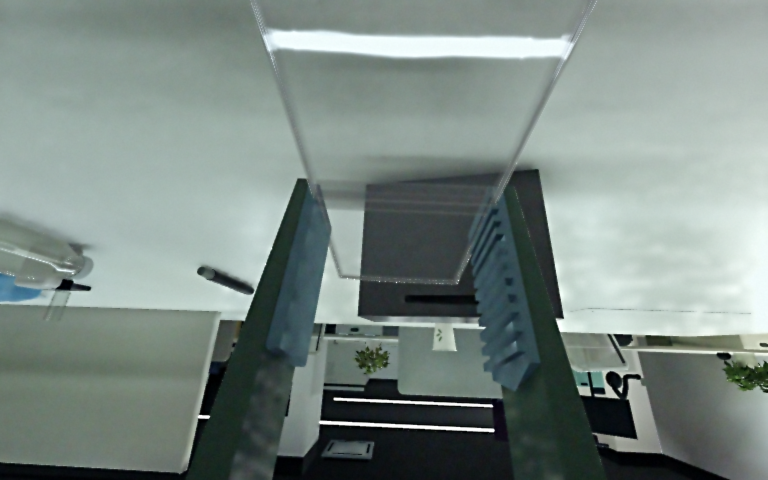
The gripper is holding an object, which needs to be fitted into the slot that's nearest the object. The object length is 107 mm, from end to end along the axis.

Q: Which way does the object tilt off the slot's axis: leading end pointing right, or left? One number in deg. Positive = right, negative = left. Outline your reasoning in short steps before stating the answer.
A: Leading end at (397, 280)
50 mm back along its center line: (402, 210)
If it were straight, that would be at (364, 241)
The difference has a component of 36.6 px right
At about 3.48 px/mm, that's 36.6 / 3.48 = 10.5 mm
Its tail end leans asin(10.5 / 50) = 12° that way, so its leading end points left
Answer: -12
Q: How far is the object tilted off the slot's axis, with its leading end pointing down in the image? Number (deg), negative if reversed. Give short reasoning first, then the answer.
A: Leading end at (397, 280)
50 mm back along its center line: (402, 210)
If it were straight, that would be at (364, 241)
The difference has a component of 29.8 px up in the image
At about 3.27 px/mm, that's 29.8 / 3.27 = 9.1 mm
Its tail end leans asin(9.1 / 50) = 10° that way, so its leading end points down in the image
Answer: +10
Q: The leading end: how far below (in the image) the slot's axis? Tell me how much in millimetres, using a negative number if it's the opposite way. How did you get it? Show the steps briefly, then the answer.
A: Leading end at (397, 280), slot at (465, 299)
Gap along the axis ≈ 8.1 mm
Pushed straight in, it lands at (400, 284)
Its miss has a component of 17.8 px up in the image
Scale that way ≈ 2.26 px/mm
Offset = 17.8 / 2.26 = 7.9 mm
Answer: -7.9
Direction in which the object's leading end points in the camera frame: [0.01, 0.52, 0.86]
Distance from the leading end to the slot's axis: 29.1 mm
